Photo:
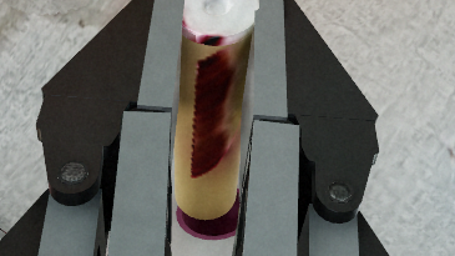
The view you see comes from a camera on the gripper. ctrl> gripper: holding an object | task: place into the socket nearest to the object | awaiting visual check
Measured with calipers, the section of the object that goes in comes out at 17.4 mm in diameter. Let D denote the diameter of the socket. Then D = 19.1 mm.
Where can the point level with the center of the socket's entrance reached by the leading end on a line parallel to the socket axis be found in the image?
(206, 207)

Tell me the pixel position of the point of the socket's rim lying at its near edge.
(217, 235)

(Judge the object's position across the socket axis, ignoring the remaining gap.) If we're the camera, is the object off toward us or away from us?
away from us

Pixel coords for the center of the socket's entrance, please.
(215, 211)

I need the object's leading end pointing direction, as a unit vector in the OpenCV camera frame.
[-0.10, 0.66, 0.75]

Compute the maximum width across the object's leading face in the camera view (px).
62

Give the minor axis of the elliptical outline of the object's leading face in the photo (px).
53

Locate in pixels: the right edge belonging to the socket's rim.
(249, 208)

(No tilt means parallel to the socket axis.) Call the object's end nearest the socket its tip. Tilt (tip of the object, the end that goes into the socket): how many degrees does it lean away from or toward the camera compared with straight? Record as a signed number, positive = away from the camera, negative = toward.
16.1°

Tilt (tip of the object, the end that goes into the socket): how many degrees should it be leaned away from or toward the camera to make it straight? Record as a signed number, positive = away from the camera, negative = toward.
-16.1°

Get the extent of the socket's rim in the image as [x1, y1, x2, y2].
[181, 188, 249, 235]

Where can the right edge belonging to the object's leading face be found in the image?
(236, 192)

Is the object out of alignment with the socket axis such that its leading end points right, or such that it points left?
Left
